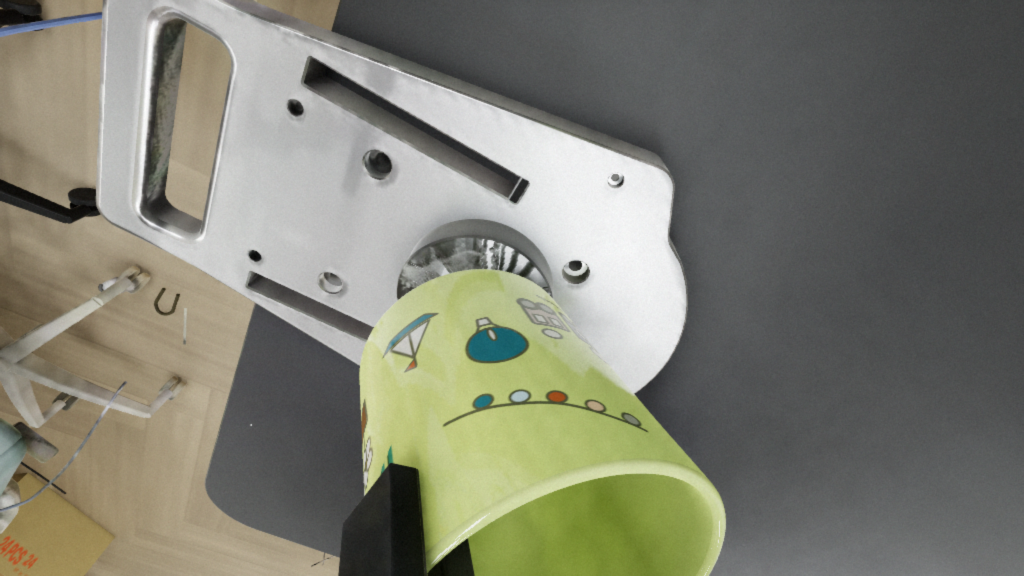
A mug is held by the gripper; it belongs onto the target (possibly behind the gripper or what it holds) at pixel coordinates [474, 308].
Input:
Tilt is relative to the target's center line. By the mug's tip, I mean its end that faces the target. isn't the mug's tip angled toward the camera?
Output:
no
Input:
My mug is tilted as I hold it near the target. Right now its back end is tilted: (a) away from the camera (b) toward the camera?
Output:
b
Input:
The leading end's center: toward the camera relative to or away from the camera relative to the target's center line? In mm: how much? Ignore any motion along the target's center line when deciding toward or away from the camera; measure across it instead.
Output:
5.1 mm away
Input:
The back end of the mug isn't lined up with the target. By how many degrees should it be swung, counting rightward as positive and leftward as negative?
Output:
-20.7°
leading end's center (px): [469, 362]
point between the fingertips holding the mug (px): [399, 493]
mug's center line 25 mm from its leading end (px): [486, 403]
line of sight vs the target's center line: 36.8 deg
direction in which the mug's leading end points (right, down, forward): [-0.31, -0.44, 0.84]
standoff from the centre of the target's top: 29.6 mm
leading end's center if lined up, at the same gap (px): [463, 351]
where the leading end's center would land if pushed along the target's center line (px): [479, 318]
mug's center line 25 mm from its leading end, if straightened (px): [458, 410]
